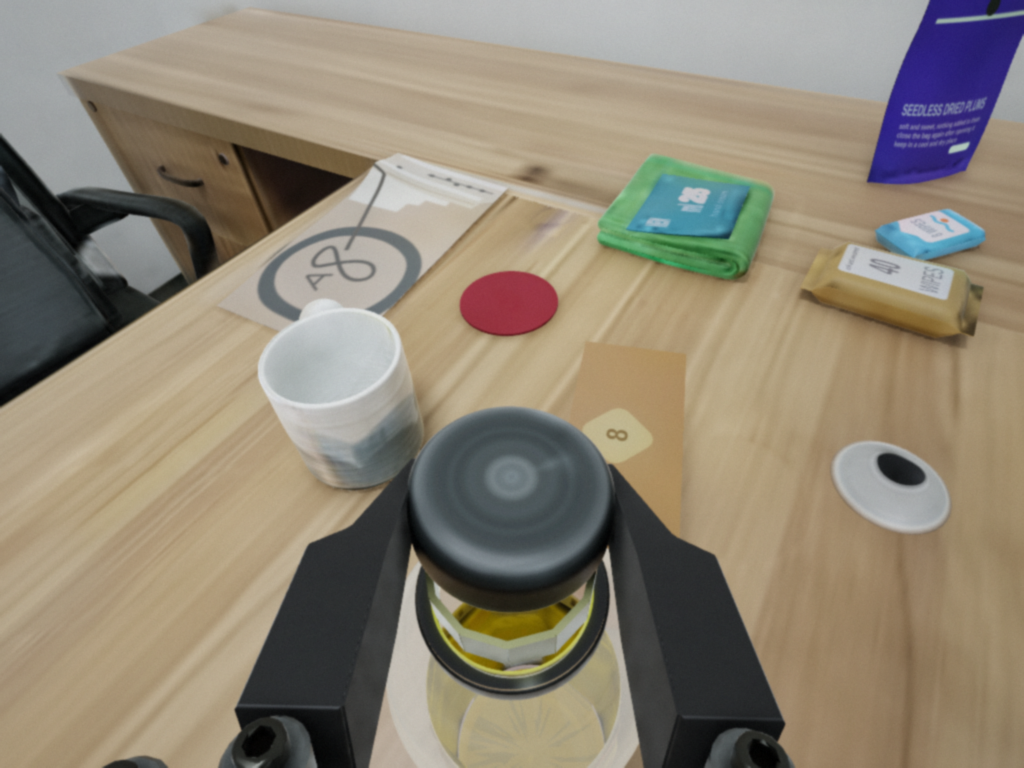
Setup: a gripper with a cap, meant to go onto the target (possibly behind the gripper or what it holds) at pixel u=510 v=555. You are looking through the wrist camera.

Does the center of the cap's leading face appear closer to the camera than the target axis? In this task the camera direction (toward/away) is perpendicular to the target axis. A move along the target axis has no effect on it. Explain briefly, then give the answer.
Lower end at [510, 513], target at [510, 555]
Gap along the axis ≈ 3.2 mm
Pushed straight on, it lands at [510, 521]
Its miss has a component of 34.0 px farther from the camera
Scale that way ≈ 4.5 px/mm
Offset = 34.0 / 4.5 = 7.6 mm
So: No

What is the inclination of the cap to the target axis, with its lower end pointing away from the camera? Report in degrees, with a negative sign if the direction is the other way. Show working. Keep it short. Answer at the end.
Lower end at [510, 513]
10 mm back along its center line: [511, 487]
If it were straight, that would be at [507, 488]
The difference has a component of 0.7 px farther from the camera
At about 4.49 px/mm, that's 0.7 / 4.49 = 0.2 mm
Its back end leans asin(0.2 / 10) = 1° that way, so its lower end points closer to the camera
So: -1

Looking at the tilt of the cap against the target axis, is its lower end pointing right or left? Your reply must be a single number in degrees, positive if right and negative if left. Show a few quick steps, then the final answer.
Lower end at [510, 513]
10 mm back along its center line: [511, 487]
If it were straight, that would be at [507, 488]
The difference has a component of 3.6 px right
At about 5.19 px/mm, that's 3.6 / 5.19 = 0.7 mm
Its back end leans asin(0.7 / 10) = 4° that way, so its lower end points left
So: -4

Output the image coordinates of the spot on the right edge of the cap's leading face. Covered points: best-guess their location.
[607, 507]

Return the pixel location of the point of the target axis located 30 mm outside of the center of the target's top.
[502, 473]

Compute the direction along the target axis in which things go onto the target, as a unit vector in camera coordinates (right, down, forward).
[0.04, 0.67, 0.74]

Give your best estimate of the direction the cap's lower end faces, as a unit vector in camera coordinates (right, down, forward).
[-0.02, 0.69, 0.72]
